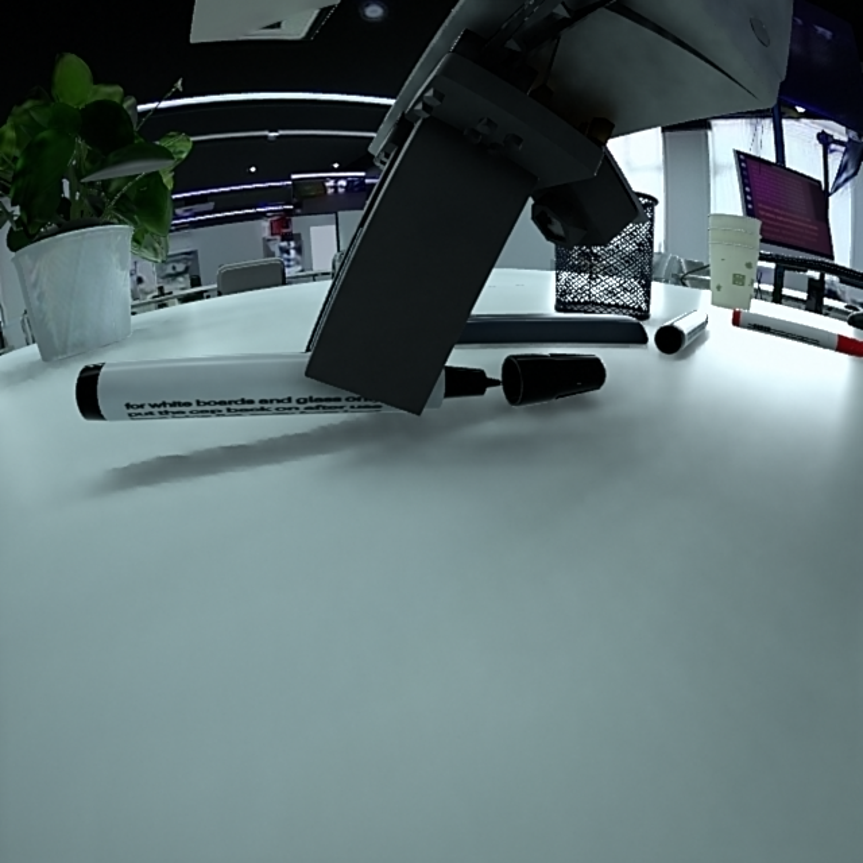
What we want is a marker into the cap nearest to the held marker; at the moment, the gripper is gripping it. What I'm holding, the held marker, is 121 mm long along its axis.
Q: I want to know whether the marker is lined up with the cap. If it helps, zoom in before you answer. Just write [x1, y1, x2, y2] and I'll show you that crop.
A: [420, 320, 560, 460]
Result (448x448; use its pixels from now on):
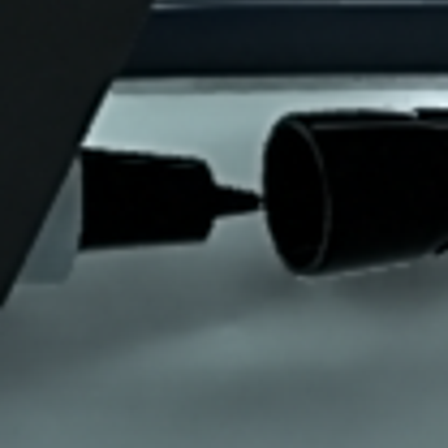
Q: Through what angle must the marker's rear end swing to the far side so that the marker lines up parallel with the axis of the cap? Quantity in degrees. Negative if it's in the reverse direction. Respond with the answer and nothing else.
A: 3
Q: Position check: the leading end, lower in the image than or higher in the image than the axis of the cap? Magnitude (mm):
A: 0 mm
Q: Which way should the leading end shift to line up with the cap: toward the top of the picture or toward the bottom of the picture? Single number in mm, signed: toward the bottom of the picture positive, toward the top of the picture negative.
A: 0
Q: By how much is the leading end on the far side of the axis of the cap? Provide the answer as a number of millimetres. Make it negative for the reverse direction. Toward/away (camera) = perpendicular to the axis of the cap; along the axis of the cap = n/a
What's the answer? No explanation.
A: 0
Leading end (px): [257, 201]
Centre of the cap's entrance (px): [293, 196]
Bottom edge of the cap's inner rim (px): [301, 267]
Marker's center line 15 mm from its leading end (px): [106, 200]
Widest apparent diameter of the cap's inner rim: 141 px
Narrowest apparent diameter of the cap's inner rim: 58 px
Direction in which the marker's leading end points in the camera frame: [0.96, -0.03, 0.29]
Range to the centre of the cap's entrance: 12.9 cm
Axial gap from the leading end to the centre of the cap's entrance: 4 mm
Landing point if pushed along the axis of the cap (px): [295, 197]
